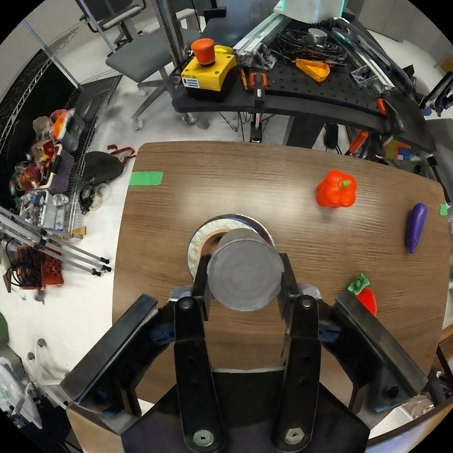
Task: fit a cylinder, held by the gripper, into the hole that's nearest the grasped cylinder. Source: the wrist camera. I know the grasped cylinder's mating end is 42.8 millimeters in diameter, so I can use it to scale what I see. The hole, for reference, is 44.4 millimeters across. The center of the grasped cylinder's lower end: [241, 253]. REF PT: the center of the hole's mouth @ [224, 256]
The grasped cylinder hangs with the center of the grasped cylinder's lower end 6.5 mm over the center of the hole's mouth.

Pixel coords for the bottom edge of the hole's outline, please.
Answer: [224, 281]
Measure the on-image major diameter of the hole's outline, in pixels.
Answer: 50 px
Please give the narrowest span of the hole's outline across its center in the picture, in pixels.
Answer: 50 px
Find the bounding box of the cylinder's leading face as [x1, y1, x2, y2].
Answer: [216, 227, 266, 277]
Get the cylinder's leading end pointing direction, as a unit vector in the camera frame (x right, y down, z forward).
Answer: [0.04, -0.07, 1.00]
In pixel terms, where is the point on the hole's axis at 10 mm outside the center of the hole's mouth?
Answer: [223, 256]
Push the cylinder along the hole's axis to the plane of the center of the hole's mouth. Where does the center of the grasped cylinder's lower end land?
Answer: [241, 253]
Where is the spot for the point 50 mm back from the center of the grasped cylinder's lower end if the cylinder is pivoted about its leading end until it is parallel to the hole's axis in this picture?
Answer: [240, 249]
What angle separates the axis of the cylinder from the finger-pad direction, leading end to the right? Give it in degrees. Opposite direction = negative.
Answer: -1.0
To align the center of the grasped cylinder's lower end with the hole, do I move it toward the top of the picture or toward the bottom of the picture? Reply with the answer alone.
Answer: Down
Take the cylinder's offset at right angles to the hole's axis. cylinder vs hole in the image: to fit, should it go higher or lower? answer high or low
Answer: low
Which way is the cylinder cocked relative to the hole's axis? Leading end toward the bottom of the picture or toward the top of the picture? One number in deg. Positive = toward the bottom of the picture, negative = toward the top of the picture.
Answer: -14.3
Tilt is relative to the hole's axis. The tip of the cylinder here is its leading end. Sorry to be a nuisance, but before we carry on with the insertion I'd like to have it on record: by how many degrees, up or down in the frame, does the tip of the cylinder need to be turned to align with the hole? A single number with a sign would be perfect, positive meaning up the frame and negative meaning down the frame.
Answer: -14.3°
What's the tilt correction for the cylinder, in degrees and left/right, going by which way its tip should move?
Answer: 2.6° right
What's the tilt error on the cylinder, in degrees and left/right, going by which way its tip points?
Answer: 2.6° left
